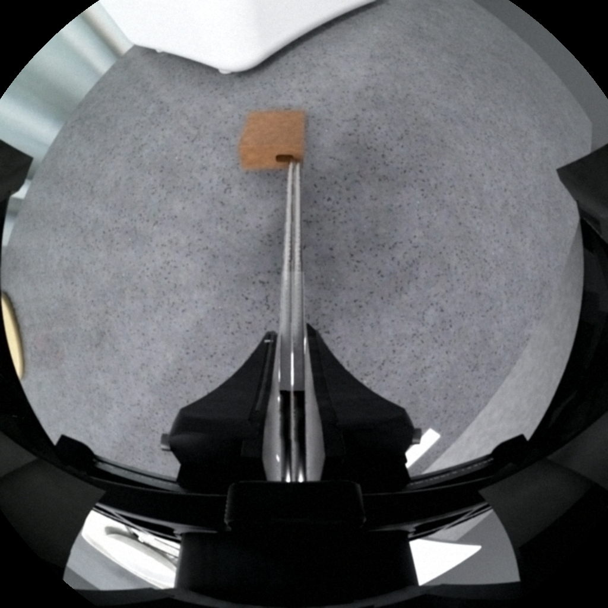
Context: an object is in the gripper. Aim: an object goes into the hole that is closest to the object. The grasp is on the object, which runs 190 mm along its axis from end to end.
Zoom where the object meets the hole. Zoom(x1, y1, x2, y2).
zoom(260, 120, 360, 220)
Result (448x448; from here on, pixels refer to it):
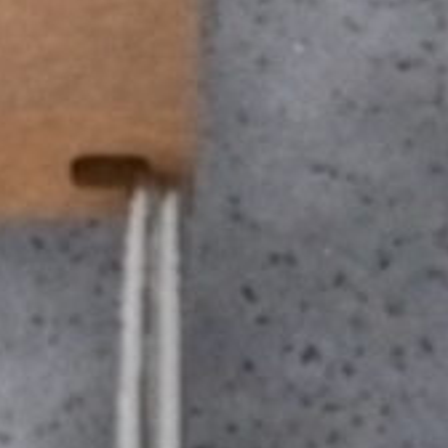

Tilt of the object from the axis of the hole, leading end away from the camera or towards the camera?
towards

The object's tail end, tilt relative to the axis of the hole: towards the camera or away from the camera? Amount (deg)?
away, 8.6°

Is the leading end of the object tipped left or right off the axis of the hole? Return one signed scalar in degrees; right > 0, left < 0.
-1.5

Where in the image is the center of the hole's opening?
(110, 172)

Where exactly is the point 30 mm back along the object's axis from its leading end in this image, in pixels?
(152, 342)

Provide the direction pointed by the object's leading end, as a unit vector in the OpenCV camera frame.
[0.00, -0.98, 0.18]

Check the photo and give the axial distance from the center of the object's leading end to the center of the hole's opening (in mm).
1.6 mm

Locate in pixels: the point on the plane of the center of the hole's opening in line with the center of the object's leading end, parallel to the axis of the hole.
(157, 171)

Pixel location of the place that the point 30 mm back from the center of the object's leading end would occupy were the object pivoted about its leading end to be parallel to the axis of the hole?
(149, 320)
